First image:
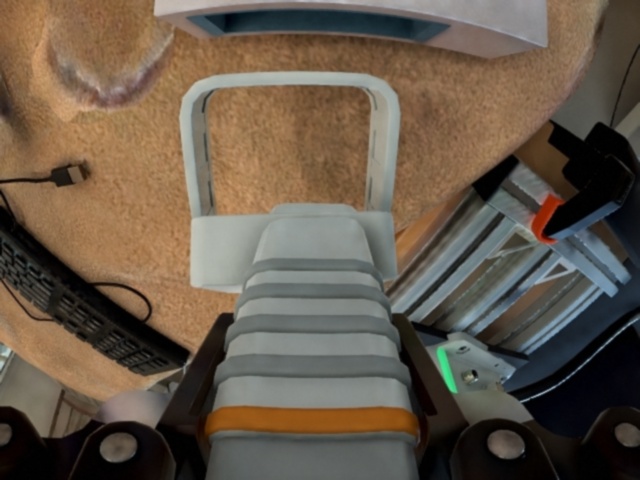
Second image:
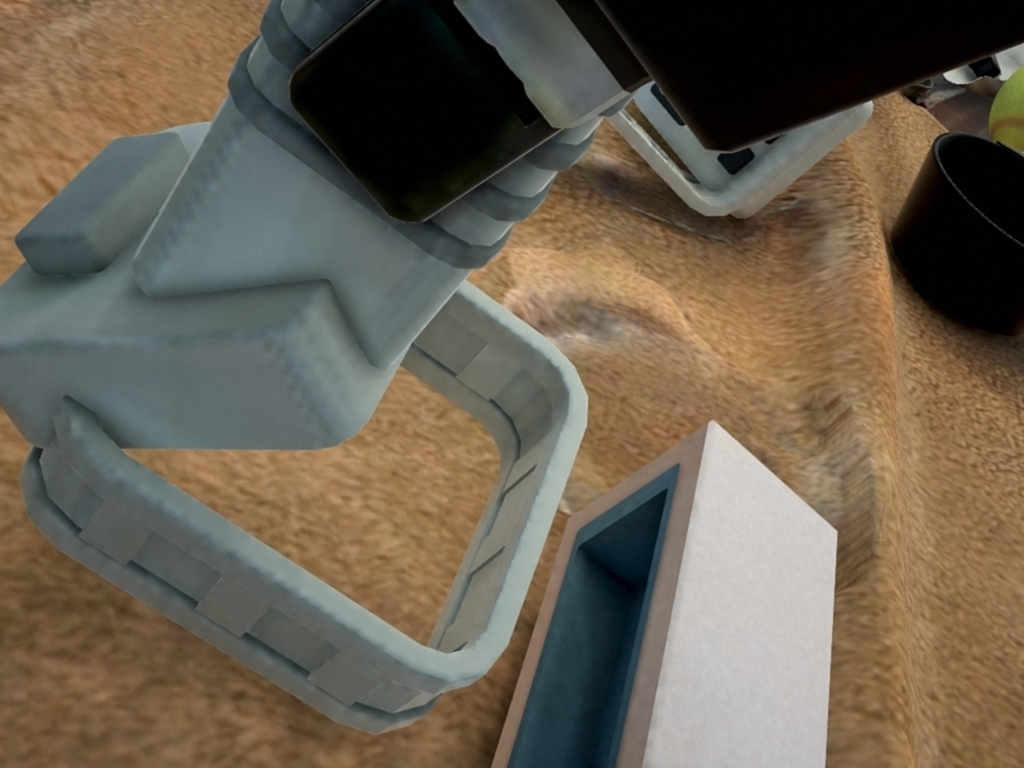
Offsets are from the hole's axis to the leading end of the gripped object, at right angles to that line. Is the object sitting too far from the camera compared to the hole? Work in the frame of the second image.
Yes
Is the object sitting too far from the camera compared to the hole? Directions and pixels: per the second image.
Yes
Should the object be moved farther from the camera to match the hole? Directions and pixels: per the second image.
No
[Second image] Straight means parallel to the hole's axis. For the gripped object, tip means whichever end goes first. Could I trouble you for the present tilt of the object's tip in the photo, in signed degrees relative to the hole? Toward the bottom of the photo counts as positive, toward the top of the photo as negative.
-5°
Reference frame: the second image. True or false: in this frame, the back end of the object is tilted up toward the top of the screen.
False
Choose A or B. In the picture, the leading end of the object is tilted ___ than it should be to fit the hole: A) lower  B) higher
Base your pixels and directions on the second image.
B
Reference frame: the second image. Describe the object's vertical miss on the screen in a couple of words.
Too far up
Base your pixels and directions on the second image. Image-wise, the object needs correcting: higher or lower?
Lower
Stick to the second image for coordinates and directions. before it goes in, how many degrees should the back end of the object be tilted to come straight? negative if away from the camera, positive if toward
+3°
